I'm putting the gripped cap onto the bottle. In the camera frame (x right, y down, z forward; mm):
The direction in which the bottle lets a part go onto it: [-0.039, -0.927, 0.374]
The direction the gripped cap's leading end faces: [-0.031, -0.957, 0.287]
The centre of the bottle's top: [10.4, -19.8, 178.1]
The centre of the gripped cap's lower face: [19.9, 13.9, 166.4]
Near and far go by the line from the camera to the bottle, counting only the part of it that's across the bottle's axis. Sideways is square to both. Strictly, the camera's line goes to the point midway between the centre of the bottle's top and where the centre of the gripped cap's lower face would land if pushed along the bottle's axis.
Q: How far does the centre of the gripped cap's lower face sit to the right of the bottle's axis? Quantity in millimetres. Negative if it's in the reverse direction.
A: +7.8
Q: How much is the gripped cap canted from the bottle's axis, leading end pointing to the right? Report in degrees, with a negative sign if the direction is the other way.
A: +1
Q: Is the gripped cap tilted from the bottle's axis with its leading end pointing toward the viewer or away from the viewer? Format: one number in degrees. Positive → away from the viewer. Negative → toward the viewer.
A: -5
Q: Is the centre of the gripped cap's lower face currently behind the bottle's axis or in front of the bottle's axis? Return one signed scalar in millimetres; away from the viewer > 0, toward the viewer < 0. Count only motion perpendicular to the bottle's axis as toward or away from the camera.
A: +2.6
